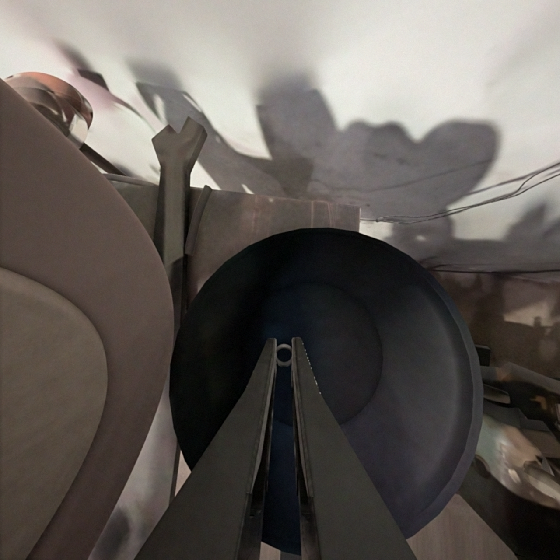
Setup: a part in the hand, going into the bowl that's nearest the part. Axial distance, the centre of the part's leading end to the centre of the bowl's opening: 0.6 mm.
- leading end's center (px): (284, 353)
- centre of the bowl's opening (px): (322, 376)
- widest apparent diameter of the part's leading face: 20 px
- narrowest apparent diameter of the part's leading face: 19 px
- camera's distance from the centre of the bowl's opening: 11.9 cm
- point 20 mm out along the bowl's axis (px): (332, 396)
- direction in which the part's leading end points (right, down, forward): [0.04, 0.09, 0.99]
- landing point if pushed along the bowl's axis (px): (284, 353)

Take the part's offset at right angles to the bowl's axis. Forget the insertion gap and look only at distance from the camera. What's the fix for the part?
Move it away from the camera.

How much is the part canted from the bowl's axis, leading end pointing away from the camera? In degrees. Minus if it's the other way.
-0.3

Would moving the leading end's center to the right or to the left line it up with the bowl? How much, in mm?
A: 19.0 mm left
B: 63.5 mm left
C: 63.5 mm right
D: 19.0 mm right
D
